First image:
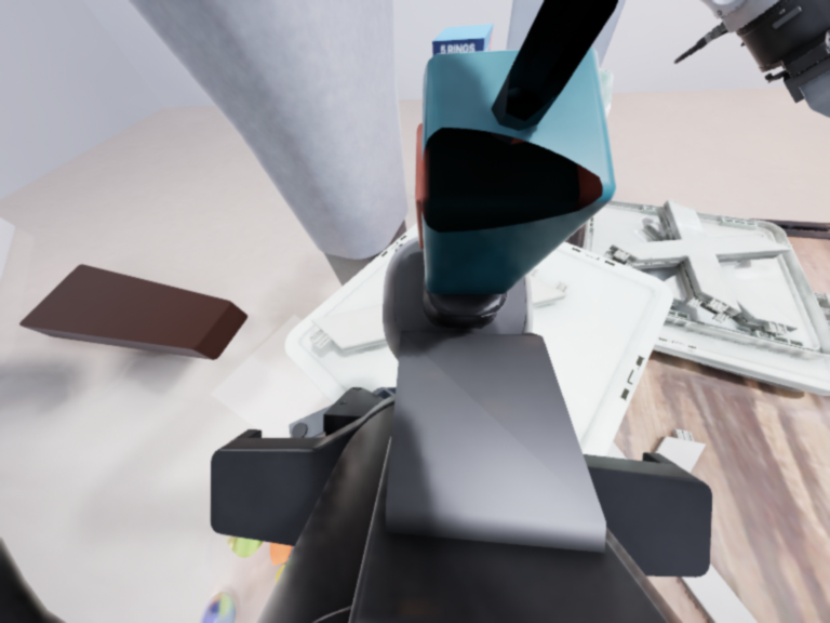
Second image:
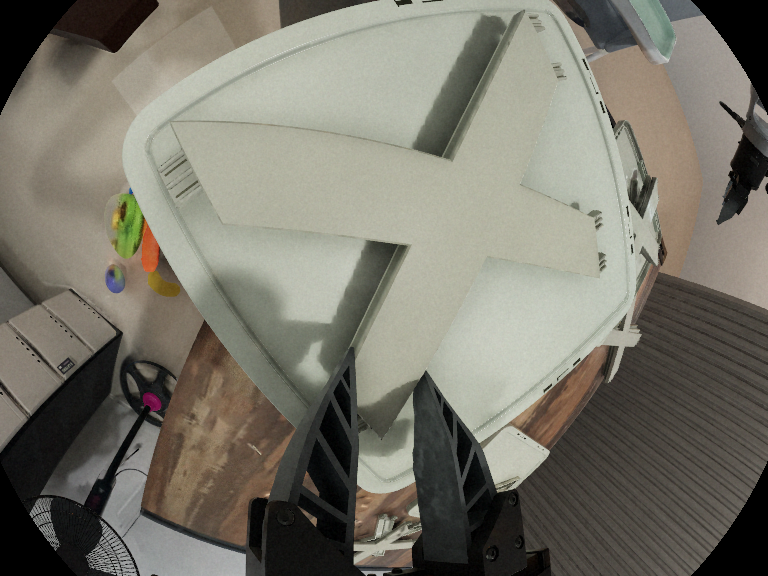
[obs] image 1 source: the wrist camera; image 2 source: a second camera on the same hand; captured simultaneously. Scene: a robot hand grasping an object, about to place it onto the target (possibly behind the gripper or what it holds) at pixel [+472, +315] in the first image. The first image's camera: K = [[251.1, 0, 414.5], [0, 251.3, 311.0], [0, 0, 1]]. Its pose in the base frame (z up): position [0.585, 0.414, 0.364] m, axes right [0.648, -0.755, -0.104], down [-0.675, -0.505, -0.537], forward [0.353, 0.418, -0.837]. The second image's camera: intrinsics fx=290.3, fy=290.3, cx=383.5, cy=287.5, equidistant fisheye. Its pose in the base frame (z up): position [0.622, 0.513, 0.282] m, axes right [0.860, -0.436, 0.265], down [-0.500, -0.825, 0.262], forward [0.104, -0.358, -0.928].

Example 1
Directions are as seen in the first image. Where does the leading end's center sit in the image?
(438, 312)

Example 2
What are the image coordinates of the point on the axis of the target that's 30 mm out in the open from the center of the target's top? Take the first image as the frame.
(476, 294)

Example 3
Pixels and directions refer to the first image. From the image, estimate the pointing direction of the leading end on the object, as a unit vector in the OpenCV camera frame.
[0.05, 0.51, 0.86]

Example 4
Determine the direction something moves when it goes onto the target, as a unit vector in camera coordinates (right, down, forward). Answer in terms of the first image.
[0.10, 0.54, 0.84]

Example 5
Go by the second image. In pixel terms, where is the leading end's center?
(458, 209)

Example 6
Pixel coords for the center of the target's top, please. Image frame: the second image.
(498, 234)

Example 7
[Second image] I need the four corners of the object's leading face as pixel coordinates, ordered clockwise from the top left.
(153, 144), (526, 15), (597, 266), (358, 438)

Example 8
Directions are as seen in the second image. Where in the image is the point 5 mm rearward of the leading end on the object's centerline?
(465, 210)

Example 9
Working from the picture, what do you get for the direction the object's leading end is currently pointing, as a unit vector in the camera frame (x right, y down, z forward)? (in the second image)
[-0.30, -0.31, 0.90]

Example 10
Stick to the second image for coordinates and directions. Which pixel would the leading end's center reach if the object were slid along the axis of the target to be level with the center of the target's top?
(447, 208)

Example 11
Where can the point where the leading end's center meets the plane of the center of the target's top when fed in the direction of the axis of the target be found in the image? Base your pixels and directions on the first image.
(439, 317)

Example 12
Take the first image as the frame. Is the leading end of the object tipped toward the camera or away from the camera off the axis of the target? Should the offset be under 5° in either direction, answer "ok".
ok

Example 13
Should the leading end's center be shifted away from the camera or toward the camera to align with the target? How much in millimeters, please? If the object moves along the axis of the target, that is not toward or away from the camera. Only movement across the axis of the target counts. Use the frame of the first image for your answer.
Away, 4.8 mm

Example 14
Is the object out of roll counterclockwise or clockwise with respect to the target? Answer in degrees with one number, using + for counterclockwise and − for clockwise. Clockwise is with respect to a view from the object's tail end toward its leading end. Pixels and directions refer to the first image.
0

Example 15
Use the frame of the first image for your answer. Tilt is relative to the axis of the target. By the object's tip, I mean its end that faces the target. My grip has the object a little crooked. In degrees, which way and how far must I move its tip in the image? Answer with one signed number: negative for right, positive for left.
-3°

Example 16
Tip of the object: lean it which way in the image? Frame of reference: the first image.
Right

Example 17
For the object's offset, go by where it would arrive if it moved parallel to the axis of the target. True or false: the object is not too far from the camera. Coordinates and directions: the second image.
True

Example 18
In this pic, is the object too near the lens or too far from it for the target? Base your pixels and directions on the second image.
Too near
